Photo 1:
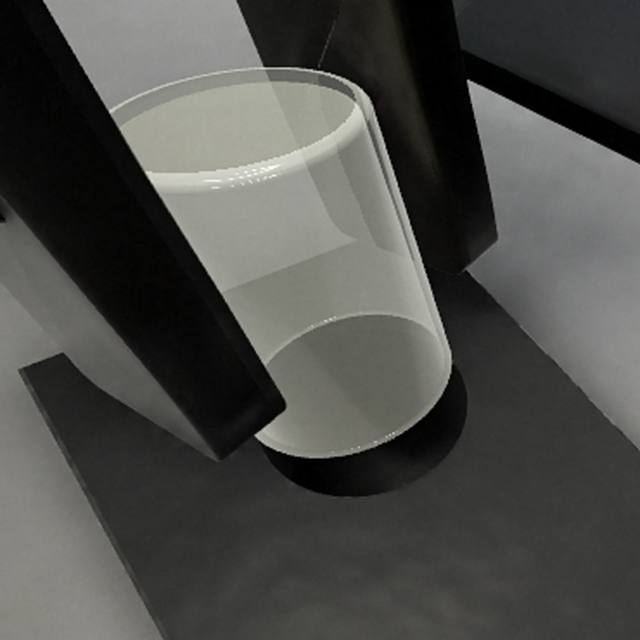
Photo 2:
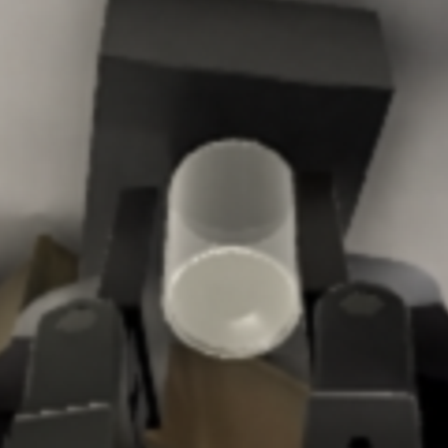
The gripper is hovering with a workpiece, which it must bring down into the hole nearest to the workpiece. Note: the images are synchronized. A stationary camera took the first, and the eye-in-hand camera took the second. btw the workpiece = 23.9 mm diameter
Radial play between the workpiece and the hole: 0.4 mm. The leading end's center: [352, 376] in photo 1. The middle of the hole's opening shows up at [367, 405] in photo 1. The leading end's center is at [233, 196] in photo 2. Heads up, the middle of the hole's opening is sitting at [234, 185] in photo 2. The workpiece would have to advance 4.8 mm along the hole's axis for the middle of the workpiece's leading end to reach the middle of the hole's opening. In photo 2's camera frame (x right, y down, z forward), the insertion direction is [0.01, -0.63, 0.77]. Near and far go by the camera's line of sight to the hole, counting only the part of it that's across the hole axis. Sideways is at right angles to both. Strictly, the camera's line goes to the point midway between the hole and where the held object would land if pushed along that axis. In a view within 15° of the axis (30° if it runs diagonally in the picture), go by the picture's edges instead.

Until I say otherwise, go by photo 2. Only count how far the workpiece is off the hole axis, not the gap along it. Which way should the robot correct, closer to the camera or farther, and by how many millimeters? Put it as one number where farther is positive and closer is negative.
+1.9 mm

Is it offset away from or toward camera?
Toward
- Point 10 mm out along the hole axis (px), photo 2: [234, 223]

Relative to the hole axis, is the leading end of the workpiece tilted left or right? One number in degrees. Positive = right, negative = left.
1.0
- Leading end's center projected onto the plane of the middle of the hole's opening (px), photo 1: [356, 397]
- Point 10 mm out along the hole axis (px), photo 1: [358, 360]
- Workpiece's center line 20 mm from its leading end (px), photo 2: [232, 257]

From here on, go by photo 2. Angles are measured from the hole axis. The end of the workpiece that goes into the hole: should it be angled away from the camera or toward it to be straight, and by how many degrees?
Toward the camera, 13.8°
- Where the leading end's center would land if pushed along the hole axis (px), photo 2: [233, 178]

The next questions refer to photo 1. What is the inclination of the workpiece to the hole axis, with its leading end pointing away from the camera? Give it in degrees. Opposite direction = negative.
-11.5

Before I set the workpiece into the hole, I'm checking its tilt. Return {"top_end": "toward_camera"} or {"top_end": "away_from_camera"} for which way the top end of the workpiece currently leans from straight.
{"top_end": "away_from_camera"}

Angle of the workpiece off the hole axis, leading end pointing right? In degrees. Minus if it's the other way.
7.7
